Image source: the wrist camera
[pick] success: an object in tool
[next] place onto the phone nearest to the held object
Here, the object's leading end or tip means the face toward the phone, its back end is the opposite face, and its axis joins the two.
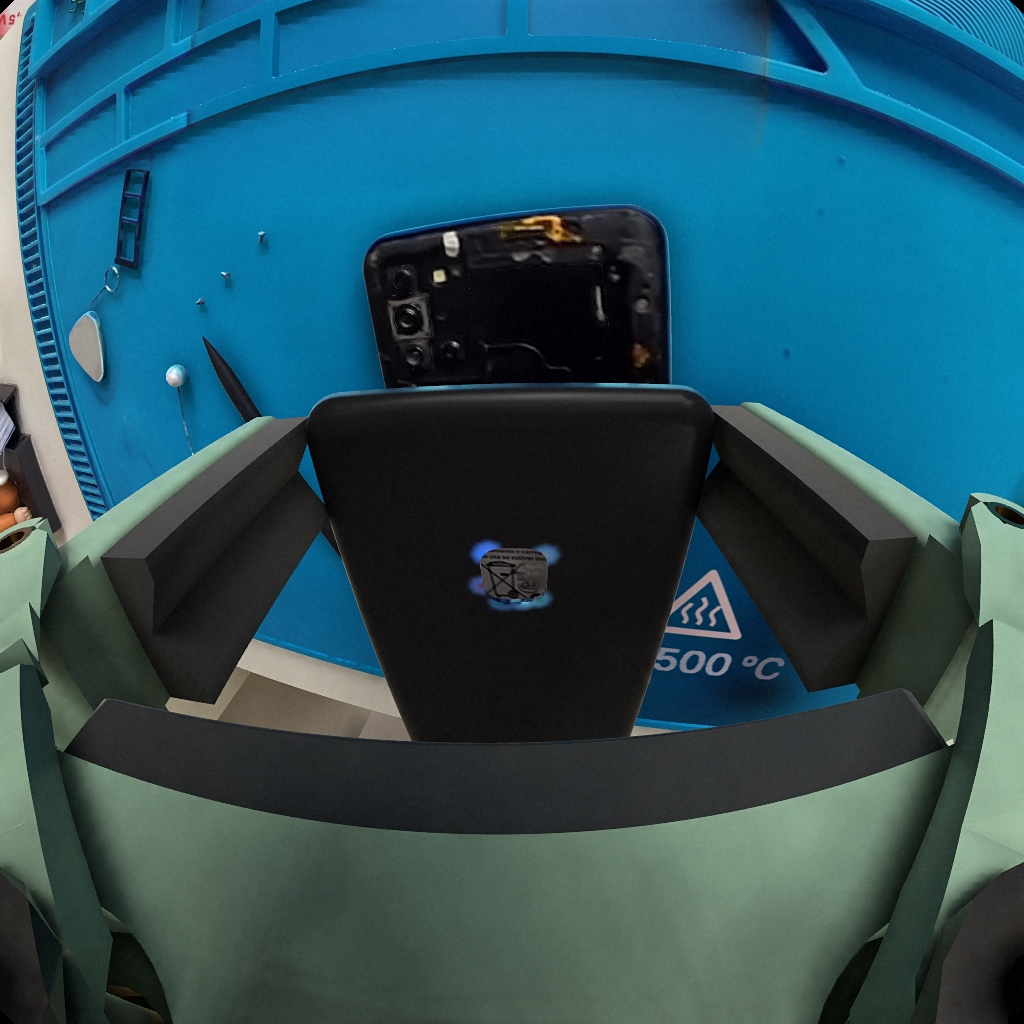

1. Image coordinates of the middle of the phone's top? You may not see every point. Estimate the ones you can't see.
[531, 518]
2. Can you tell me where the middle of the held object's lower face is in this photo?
[518, 674]
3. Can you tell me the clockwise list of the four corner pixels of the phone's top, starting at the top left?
[360, 244], [655, 209], [641, 699], [462, 683]
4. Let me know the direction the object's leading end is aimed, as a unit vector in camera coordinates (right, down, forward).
[0.01, -0.60, 0.80]
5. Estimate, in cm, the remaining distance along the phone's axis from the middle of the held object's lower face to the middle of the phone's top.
3.26 cm
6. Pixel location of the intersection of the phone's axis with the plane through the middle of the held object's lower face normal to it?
[504, 595]
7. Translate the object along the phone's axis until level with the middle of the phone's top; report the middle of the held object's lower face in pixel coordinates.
[540, 594]
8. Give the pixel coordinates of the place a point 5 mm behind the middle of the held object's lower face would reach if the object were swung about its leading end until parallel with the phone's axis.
[514, 688]
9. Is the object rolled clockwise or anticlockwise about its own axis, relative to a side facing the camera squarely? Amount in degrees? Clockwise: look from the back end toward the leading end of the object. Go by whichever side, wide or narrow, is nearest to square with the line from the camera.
Anticlockwise, 1°
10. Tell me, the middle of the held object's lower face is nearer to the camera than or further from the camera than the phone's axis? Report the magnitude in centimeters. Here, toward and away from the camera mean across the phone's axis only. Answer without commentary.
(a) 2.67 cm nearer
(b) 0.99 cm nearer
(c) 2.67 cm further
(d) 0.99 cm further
c
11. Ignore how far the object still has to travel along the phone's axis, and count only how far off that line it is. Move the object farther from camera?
No
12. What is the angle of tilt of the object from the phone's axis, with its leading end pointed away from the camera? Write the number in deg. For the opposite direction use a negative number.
-1
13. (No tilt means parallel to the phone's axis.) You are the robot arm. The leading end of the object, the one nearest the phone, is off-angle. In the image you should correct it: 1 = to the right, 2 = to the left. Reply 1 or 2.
1
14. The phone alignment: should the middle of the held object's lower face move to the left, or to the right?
Left
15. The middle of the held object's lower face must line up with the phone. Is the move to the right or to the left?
Left
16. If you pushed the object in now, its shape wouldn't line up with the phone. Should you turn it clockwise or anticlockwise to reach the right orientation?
Turn it anticlockwise.
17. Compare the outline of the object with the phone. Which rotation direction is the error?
Clockwise
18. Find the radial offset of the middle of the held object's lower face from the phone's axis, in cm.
2.81 cm
